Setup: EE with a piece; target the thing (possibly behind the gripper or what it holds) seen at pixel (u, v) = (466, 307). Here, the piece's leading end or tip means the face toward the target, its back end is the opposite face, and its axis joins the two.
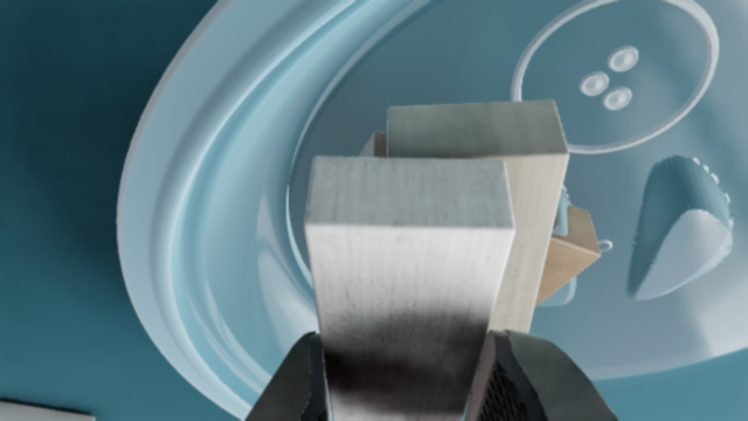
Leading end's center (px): (400, 309)
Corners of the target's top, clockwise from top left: (384, 162), (572, 154), (515, 395), (405, 396)
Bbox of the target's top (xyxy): [384, 154, 572, 396]
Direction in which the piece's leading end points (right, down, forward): [0.03, -0.76, 0.65]
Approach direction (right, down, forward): [0.02, -0.75, 0.66]
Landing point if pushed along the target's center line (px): (400, 297)
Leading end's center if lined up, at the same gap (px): (467, 319)
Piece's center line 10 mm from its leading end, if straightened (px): (400, 351)
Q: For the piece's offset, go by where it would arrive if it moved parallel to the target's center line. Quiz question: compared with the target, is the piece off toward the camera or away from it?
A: Toward it
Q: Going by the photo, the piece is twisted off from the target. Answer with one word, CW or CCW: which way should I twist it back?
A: CCW
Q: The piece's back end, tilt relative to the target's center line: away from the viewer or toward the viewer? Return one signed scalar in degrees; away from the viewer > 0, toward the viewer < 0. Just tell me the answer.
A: 1
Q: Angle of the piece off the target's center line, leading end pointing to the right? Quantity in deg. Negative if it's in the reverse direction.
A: 1
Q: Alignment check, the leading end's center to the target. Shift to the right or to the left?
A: Right
